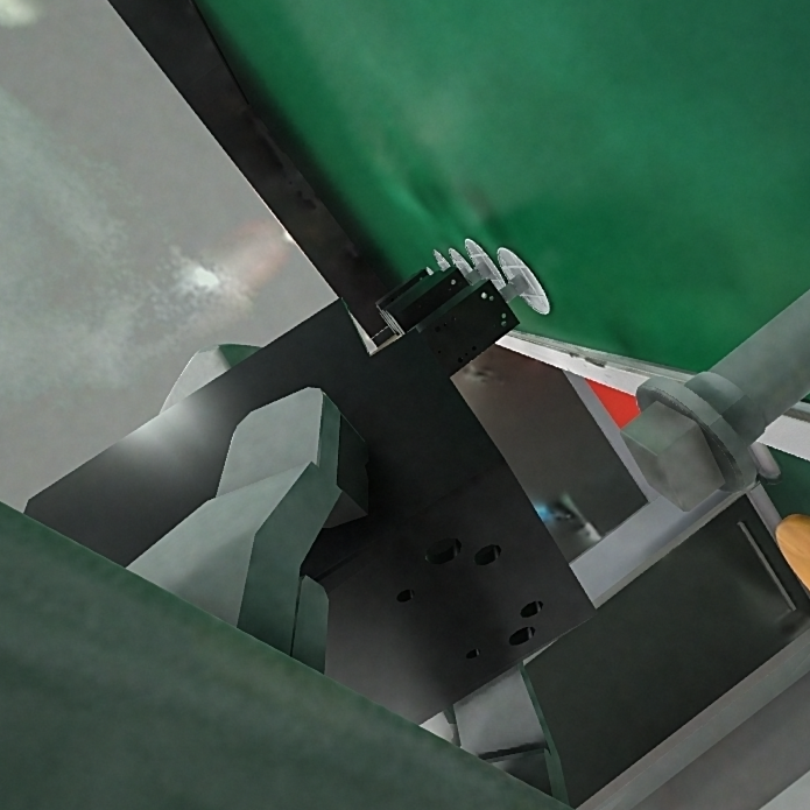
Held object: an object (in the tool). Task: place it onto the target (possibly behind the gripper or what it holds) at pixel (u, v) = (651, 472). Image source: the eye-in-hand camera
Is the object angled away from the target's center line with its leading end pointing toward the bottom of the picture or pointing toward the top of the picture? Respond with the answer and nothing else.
Down

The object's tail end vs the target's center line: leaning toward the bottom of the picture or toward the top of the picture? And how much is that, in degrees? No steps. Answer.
Up, 5°

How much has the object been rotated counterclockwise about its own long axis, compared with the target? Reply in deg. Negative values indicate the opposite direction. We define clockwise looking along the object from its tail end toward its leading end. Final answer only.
-12

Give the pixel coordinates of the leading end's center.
[510, 475]

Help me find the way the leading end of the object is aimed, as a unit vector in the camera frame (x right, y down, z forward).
[0.84, -0.54, -0.02]

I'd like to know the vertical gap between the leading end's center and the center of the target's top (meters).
0.0234 m

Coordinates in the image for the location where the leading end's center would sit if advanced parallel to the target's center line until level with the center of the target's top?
[596, 409]

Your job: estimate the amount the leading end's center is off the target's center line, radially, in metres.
0.0167 m
